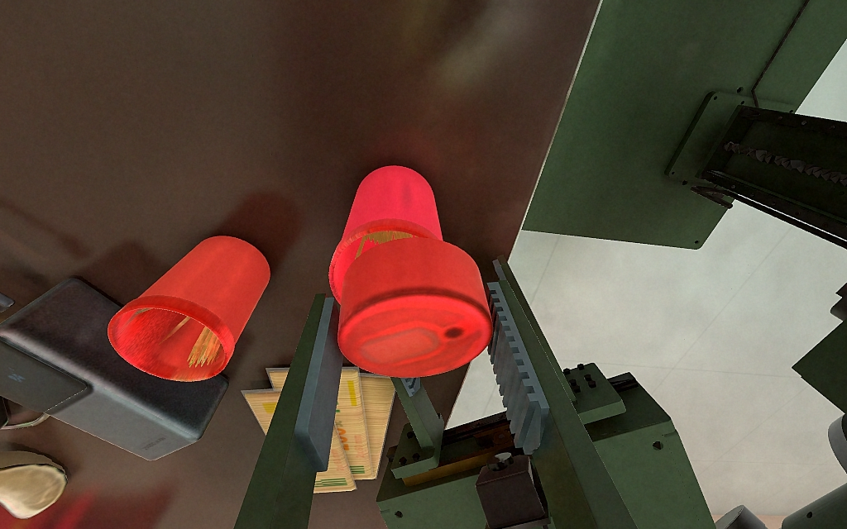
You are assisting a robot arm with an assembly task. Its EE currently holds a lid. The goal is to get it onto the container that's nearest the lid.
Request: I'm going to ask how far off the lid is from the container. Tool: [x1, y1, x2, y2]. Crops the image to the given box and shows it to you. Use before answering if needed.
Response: [270, 150, 600, 480]
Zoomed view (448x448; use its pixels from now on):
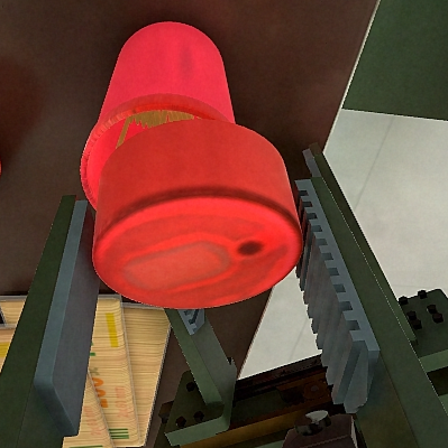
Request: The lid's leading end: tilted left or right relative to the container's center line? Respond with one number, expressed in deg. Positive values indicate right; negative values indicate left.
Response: -2
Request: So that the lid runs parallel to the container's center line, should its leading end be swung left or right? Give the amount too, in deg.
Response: 2 degrees right
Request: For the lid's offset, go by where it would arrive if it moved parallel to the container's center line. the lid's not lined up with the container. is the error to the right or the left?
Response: to the right
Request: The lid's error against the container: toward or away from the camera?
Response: Toward
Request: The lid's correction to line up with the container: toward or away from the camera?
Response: Away
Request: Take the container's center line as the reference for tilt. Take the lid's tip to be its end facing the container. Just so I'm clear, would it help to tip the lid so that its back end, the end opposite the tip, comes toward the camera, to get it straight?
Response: Yes
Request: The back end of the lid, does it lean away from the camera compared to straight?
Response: Yes
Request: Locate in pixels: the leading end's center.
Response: (194, 190)
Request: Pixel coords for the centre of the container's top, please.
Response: (165, 179)
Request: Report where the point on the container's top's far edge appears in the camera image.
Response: (166, 241)
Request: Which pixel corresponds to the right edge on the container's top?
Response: (248, 179)
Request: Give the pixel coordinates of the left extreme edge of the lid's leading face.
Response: (99, 192)
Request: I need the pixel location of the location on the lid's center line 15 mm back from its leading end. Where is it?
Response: (197, 235)
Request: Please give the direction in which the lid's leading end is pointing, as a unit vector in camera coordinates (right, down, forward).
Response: [-0.08, -0.70, 0.70]
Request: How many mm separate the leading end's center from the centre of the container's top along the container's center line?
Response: 5.9 mm
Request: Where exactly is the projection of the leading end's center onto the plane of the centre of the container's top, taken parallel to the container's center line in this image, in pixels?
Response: (193, 177)
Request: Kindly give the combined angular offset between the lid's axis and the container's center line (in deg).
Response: 12
